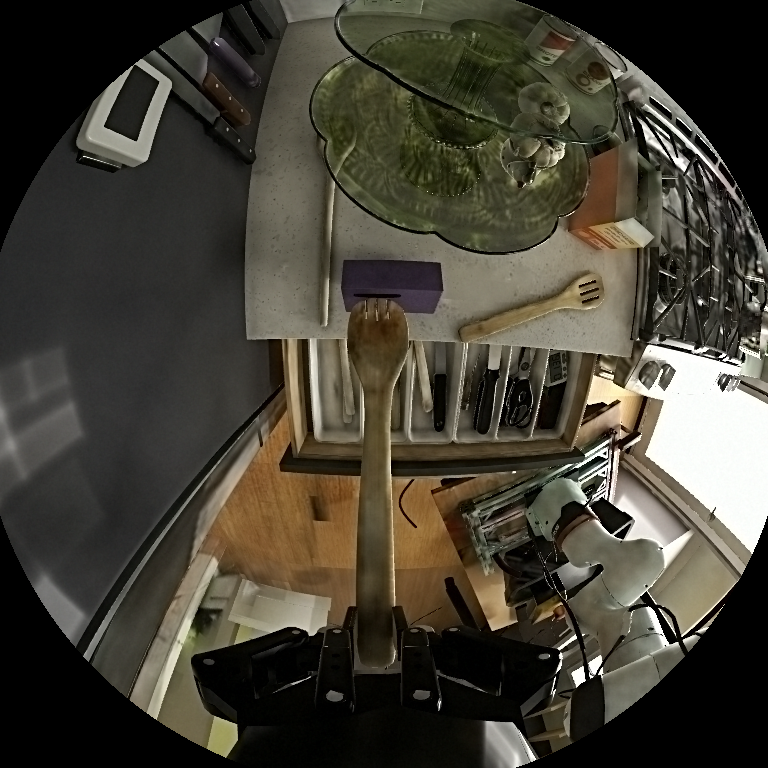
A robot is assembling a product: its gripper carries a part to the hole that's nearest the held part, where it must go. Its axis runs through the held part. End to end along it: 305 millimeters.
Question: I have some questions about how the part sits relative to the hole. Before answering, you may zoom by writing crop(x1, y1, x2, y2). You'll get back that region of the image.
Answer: crop(280, 250, 480, 450)
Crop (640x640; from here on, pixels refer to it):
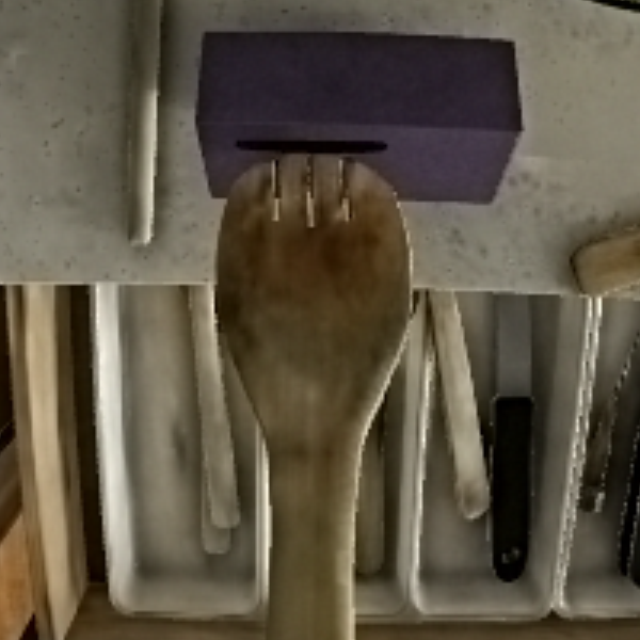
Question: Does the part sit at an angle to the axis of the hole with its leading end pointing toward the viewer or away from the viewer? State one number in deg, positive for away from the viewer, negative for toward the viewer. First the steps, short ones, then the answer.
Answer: If it were straight, the part would be seen about 60° from end-on
It's seen about 41° from end-on
Its rear end leans 60 - 41 = 19° toward the viewer, so its leading end points away from the viewer
So: 19
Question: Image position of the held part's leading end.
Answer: (310, 155)
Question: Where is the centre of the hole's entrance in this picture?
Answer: (311, 146)
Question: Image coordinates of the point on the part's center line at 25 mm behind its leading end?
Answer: (310, 211)
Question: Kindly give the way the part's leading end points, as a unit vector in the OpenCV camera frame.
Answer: [-0.01, -0.85, 0.52]
